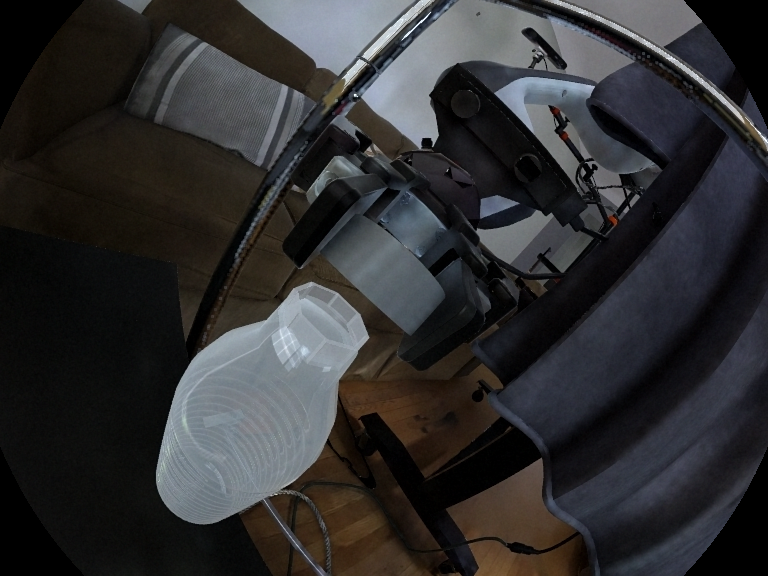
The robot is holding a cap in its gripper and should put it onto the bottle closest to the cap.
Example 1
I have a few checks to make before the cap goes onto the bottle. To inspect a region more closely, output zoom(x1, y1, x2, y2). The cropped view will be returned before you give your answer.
zoom(240, 220, 470, 450)
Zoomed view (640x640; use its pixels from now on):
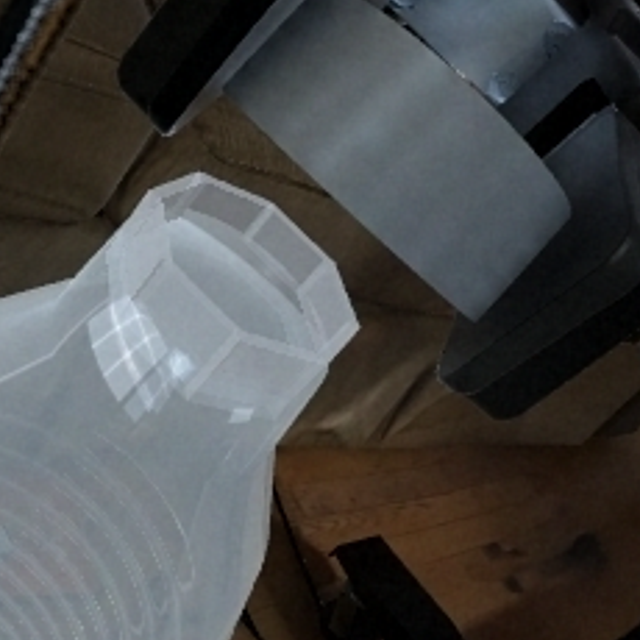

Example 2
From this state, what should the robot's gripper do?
Tilt the cap's top 21.6° toward the camera, pivoting on its bottom. Shift the cap 2.9 mm left and 3.0 mm away from the camera. Then slide it straight on.
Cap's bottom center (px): (348, 205)
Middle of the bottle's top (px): (257, 262)
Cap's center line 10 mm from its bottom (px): (426, 120)
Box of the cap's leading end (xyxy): [221, 88, 474, 322]
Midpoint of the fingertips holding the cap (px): (381, 186)
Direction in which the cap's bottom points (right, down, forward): [-0.68, 0.73, -0.04]
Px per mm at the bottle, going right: 10.5
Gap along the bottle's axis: 11.9 mm
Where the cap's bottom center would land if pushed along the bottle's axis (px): (270, 294)
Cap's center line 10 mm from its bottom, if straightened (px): (422, 120)
